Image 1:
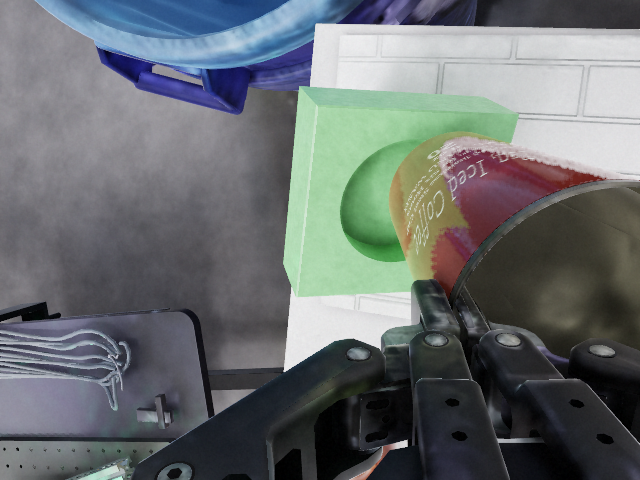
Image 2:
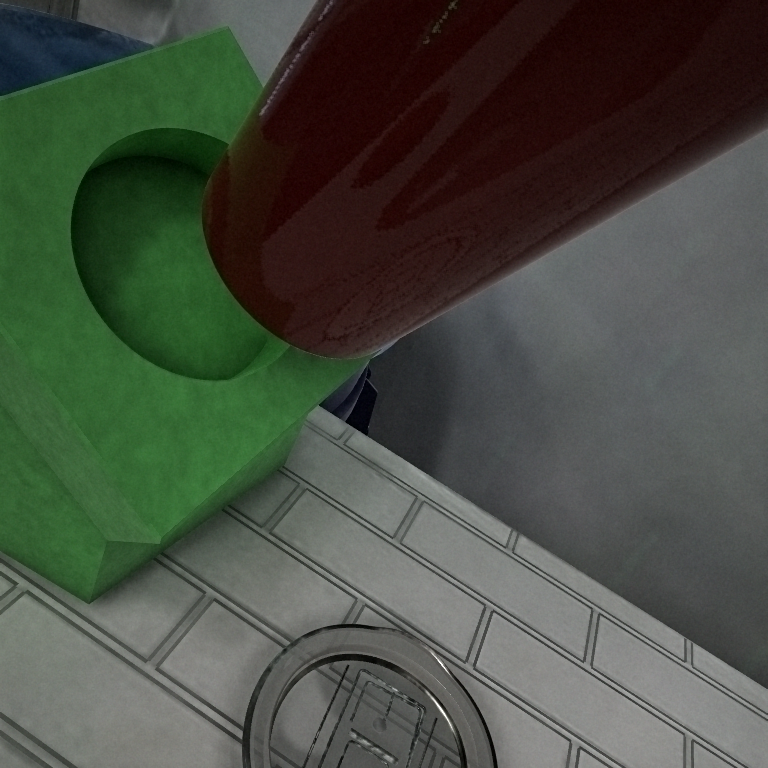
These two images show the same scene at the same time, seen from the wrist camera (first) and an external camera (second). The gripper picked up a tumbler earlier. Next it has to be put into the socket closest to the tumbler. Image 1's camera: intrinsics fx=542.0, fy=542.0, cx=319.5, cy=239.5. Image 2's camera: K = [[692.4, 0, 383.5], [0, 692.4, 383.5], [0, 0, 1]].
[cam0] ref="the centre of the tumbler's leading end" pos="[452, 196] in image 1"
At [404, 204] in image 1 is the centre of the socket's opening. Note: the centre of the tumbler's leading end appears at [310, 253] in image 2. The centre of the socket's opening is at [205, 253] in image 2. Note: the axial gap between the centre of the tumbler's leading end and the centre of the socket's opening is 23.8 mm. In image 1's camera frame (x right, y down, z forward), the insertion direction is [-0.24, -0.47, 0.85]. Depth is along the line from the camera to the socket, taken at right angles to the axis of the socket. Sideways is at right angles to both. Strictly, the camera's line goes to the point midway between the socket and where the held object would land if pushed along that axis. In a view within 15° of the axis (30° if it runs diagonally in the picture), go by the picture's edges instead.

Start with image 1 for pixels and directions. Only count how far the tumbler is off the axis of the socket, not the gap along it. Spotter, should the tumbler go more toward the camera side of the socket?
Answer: Yes

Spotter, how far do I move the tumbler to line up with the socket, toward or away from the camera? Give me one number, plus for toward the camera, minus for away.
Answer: +2.1 mm

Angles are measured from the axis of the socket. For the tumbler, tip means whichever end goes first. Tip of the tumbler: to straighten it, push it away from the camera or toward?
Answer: Toward

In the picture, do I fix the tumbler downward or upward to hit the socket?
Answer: Fix it downward in the picture.

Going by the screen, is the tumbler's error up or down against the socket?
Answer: The error is up on the screen.
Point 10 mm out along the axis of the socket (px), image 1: [411, 211]
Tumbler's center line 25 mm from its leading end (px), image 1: [467, 210]
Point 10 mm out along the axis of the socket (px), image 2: [221, 243]
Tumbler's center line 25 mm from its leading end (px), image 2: [360, 205]
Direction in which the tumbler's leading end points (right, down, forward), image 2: [-0.61, 0.38, 0.70]
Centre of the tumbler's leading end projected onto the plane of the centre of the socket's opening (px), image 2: [267, 274]
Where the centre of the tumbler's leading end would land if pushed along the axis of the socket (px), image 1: [433, 179]
